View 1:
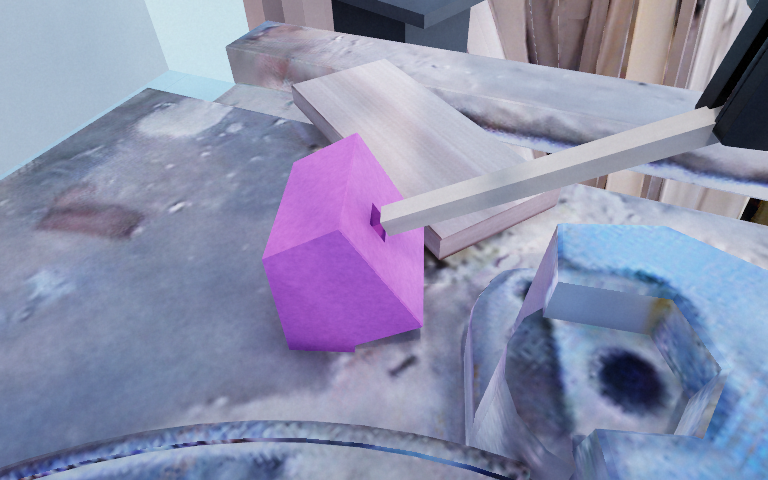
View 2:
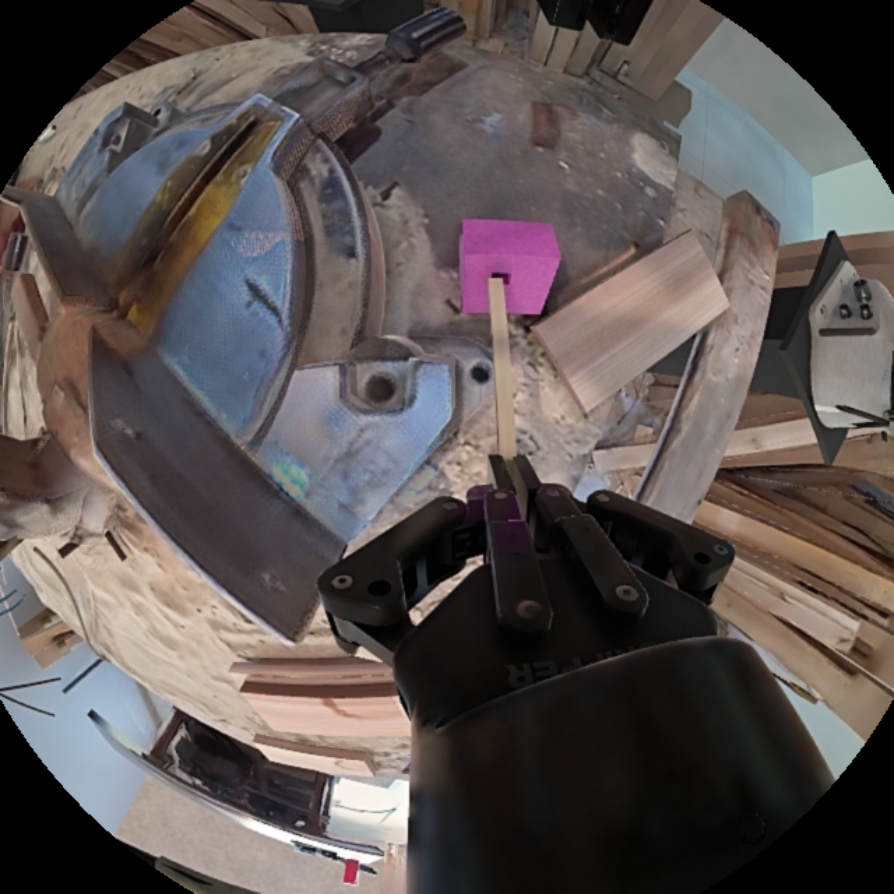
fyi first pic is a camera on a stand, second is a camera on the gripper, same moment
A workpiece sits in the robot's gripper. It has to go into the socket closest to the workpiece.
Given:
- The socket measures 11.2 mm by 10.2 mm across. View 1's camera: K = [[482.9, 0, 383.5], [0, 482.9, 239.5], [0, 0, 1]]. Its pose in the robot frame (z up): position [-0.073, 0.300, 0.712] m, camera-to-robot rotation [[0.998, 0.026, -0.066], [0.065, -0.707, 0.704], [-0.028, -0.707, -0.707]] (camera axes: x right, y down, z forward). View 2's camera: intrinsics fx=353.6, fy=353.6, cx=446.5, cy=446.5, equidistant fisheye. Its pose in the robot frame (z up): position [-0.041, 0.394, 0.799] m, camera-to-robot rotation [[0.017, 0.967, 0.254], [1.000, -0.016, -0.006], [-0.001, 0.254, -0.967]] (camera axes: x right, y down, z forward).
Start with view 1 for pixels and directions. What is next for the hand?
Swing the workpiece's back end 4 degrees up in the image and 4 degrees toward the camera, pivoting on its leading end. Shift the workpiece 0.0050 m away from the camera. Then push it straight in.
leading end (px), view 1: (385, 221)
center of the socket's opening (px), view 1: (378, 222)
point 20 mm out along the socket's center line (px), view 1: (429, 202)
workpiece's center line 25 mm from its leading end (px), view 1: (455, 200)
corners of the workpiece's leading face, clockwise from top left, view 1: (381, 206), (389, 220), (388, 236), (380, 222)
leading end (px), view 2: (494, 281)
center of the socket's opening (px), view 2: (500, 278)
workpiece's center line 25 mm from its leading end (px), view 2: (498, 319)
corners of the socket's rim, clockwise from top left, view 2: (492, 272), (511, 273), (509, 284), (490, 284)
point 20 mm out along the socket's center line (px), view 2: (504, 305)
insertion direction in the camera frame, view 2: [-0.01, -0.97, 0.24]
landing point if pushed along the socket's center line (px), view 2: (494, 275)
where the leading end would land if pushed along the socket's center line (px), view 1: (373, 225)
